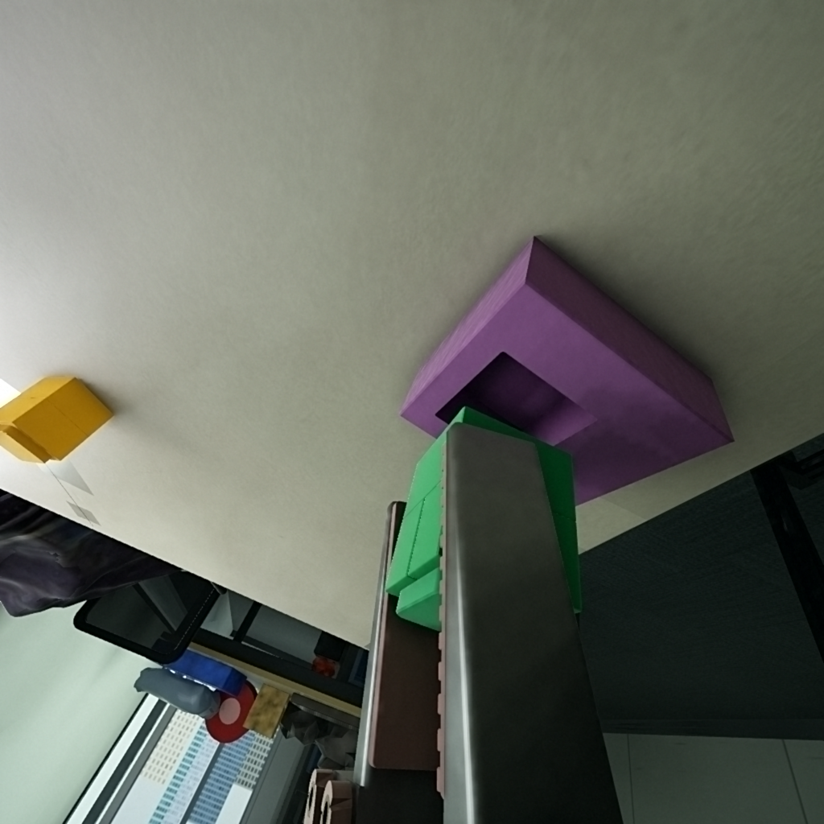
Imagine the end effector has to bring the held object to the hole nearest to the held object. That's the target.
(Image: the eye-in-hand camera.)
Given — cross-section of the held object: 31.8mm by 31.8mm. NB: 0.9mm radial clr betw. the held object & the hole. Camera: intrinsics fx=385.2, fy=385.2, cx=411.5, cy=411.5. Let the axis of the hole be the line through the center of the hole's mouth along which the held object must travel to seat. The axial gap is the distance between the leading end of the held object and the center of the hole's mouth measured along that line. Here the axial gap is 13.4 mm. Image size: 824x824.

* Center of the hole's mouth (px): (509, 417)
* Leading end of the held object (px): (488, 459)
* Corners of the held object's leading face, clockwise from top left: (464, 405), (573, 454), (506, 502), (416, 464)
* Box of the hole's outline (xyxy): [433, 350, 598, 468]
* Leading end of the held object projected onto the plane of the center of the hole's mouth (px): (494, 426)

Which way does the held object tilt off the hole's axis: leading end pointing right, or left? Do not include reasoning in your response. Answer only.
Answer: Left

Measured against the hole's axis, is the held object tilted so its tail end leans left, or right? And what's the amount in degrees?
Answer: Right, 4°

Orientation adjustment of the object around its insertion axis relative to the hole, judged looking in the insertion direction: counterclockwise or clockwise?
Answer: clockwise

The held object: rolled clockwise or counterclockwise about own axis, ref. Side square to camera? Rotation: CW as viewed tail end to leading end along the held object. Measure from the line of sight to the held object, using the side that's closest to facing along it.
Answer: Clockwise

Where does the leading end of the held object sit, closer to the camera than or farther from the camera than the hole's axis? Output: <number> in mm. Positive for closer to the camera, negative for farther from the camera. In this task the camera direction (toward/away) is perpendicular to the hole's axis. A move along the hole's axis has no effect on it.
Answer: -5

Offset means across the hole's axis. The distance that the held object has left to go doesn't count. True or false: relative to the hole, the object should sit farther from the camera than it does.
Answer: False

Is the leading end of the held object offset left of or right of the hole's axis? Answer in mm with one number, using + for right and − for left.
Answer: -4

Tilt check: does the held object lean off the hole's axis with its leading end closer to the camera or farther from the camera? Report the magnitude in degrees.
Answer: Closer, 3°
